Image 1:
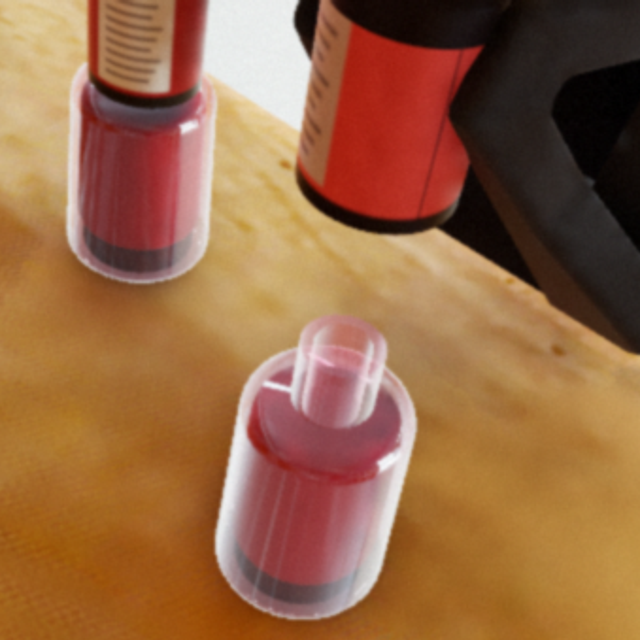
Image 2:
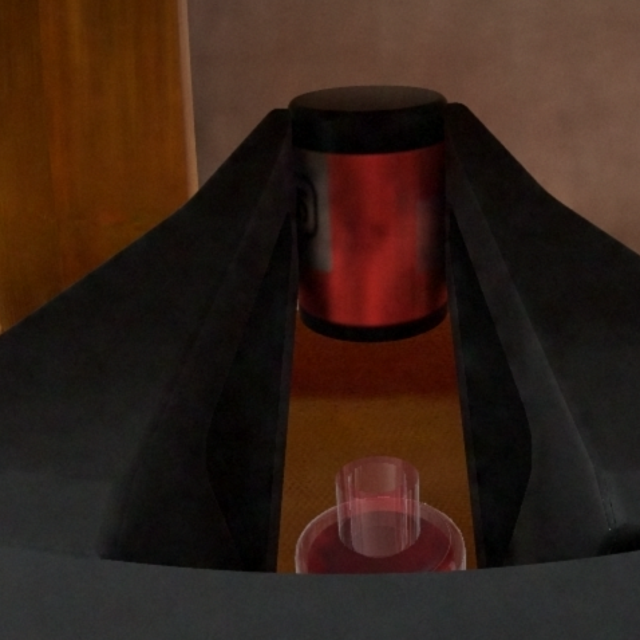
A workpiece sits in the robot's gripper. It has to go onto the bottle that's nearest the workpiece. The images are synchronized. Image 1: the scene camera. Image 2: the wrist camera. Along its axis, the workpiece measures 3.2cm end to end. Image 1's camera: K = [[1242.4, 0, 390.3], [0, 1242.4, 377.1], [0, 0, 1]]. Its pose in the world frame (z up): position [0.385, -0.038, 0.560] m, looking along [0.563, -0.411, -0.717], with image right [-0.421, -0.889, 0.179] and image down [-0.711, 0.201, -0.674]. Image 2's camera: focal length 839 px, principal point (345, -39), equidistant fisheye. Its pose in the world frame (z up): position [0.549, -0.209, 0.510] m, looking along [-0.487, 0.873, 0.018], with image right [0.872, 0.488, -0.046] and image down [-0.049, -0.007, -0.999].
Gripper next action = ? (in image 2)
It's lined up and straight, so slide it straight on.
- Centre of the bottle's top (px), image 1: (343, 345)
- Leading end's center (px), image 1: (377, 182)
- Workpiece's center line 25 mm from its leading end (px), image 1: (415, 8)
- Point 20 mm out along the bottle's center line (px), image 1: (366, 243)
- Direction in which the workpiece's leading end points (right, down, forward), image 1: [-0.19, 0.70, 0.69]
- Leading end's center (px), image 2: (373, 309)
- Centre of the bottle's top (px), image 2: (377, 477)
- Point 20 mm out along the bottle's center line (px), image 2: (372, 369)
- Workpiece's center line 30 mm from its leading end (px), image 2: (367, 109)
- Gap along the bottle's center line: 3.01 cm
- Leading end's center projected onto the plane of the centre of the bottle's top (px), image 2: (380, 478)
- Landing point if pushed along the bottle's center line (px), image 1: (342, 342)
